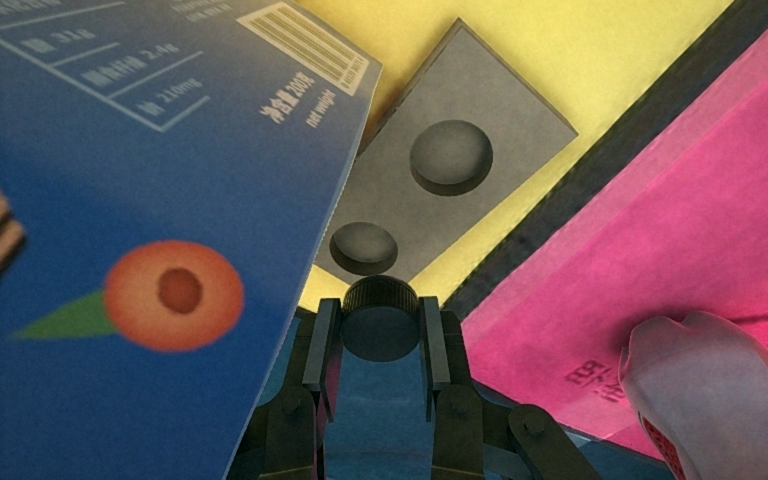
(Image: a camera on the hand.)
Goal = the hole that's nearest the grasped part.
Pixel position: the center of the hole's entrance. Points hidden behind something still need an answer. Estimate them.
(363,250)

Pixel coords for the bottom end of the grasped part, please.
(381,304)

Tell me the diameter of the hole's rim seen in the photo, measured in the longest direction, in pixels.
69 px

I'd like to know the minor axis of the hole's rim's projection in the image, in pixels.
53 px

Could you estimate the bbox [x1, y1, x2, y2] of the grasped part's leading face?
[343, 274, 418, 331]

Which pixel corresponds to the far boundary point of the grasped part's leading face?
(376,331)

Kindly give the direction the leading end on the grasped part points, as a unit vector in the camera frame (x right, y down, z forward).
[0.02, -0.53, 0.85]

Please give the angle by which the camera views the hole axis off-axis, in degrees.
40°

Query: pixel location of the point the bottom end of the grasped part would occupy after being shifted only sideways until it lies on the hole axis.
(352,302)

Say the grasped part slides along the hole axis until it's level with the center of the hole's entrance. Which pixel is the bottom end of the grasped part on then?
(387,252)

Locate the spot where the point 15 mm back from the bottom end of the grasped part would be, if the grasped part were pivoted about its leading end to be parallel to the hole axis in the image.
(377,334)

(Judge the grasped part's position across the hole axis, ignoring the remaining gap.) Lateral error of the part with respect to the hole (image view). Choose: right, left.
Right

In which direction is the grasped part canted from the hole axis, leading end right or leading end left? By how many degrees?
left, 3°

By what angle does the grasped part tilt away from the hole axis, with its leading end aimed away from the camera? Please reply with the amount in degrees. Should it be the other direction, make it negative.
6
